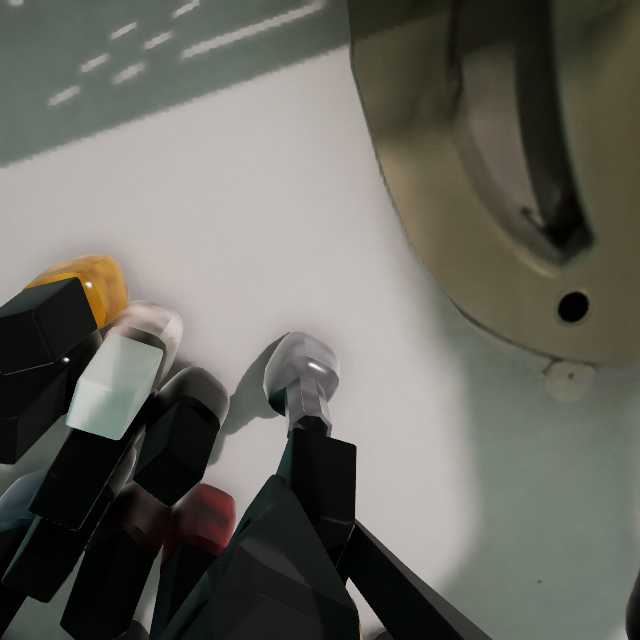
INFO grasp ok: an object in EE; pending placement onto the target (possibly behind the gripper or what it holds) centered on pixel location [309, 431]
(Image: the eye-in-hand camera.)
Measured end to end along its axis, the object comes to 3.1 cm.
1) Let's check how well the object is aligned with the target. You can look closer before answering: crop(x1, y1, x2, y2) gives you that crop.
crop(220, 360, 390, 530)
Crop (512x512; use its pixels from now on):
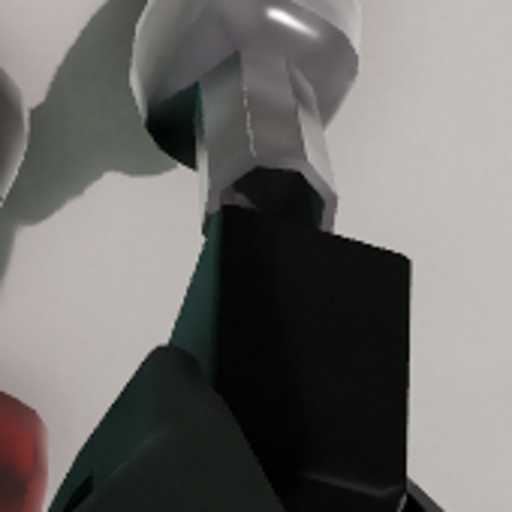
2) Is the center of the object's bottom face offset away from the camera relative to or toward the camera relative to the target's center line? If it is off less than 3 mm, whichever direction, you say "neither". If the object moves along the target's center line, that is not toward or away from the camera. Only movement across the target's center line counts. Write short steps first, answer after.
Leading end at (286,312), target at (269,215)
Gap along the axis ≈ 20.0 mm
Pushed straight on, it lands at (271,211)
Its miss has a component of 4.0 px toward the camera
Scale that way ≈ 8.29 px/mm
Offset = 4.0 / 8.29 = 0.5 mm
=> neither
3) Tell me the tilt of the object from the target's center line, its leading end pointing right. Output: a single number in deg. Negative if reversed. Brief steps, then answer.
Leading end at (286,312)
20 mm back along its center line: (281,452)
If it were straight, that would be at (305,441)
The difference has a component of 25.2 px left
At about 11.85 px/mm, that's 25.2 / 11.85 = 2.1 mm
Its rear end leans asin(2.1 / 20) = 6° that way, so its leading end points right
=> 6
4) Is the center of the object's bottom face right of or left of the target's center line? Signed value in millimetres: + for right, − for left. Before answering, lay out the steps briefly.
Leading end at (286,312), target at (269,215)
Gap along the axis ≈ 20.0 mm
Pushed straight on, it lands at (271,211)
Its miss has a component of 2.1 px right
Scale that way ≈ 9.3 px/mm
Offset = 2.1 / 9.3 = 0.2 mm
=> 0.2
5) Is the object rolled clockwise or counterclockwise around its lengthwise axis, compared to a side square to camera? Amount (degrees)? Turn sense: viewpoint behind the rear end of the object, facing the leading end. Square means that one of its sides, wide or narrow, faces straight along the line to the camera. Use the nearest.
Clockwise, 17°
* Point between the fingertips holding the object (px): (238,454)
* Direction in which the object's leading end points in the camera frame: [0.01, -0.34, 0.94]
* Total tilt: 6°
